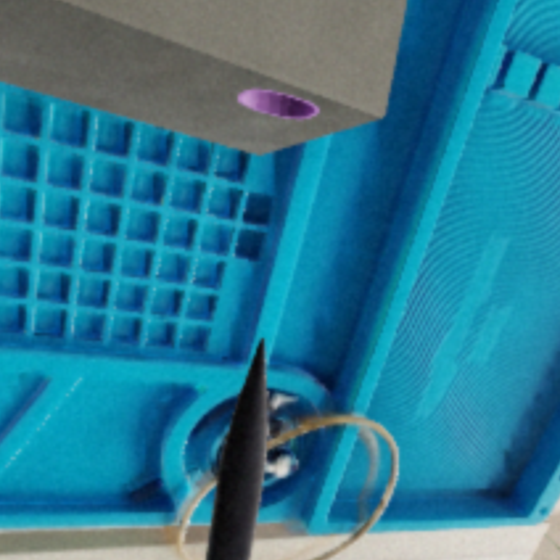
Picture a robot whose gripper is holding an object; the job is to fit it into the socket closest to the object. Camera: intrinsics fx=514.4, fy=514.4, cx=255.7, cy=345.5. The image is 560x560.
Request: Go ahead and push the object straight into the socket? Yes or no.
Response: No. Swing the object's back end 4° towards the camera, pivoting on its leading end. Move the object 3 mm left and 2 mm towards the camera. Then guide it straight in.
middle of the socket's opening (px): (278, 105)
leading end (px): (262, 338)
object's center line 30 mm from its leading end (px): (230, 543)
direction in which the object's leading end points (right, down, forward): [0.15, -0.97, -0.21]
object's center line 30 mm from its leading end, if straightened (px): (226, 551)
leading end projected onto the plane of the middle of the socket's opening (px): (300, 113)
